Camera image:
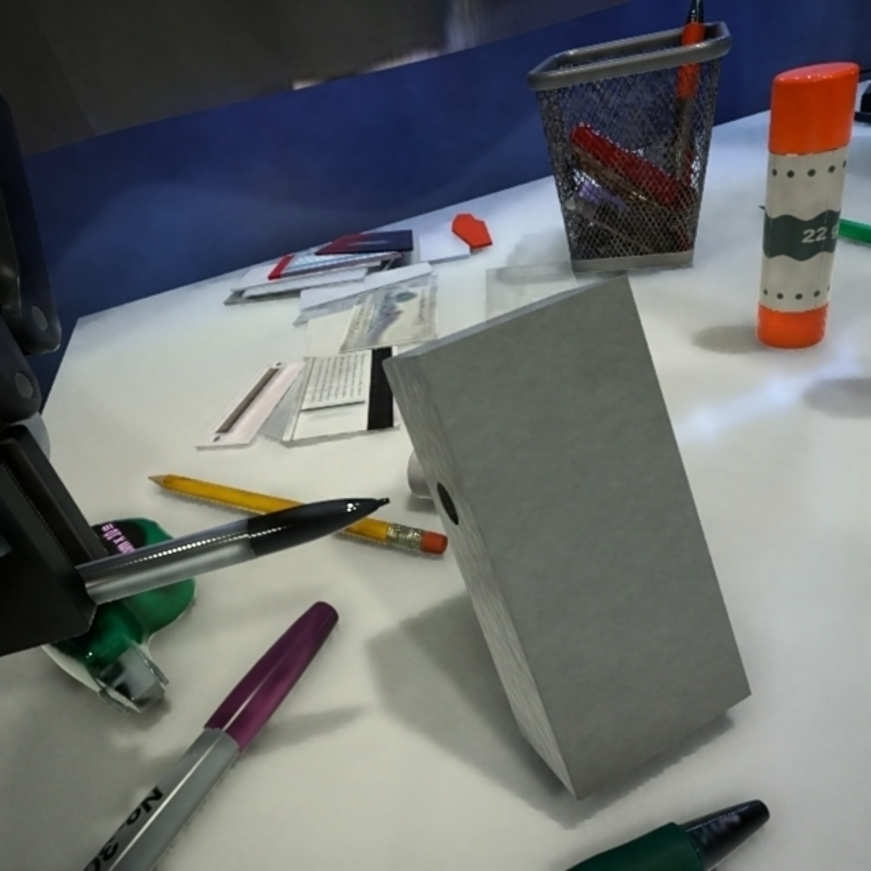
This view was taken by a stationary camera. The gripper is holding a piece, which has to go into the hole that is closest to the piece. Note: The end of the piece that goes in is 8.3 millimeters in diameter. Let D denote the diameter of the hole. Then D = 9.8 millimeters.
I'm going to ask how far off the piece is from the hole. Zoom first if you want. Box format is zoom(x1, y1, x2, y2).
zoom(250, 360, 530, 640)
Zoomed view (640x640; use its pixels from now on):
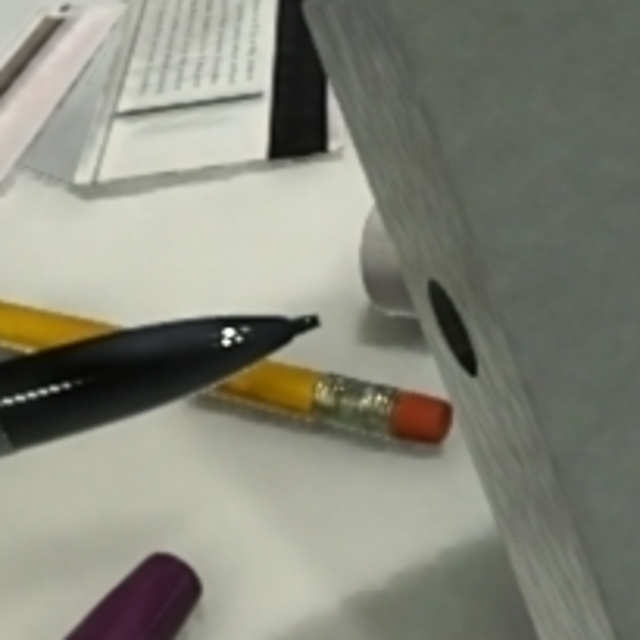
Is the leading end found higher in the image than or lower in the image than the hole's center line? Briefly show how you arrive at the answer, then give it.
Leading end at (319, 320), hole at (452, 328)
Gap along the axis ≈ 10.5 mm
Pushed straight in, it lands at (424, 273)
Its miss has a component of 61.3 px toward the top of the picture
Scale that way ≈ 11.04 px/mm
Offset = 61.3 / 11.04 = 5.6 mm
Answer: higher
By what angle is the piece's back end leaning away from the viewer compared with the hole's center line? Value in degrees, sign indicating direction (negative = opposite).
+12
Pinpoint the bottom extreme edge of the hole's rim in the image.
(474, 378)
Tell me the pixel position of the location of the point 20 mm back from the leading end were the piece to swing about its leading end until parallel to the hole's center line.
(109, 413)
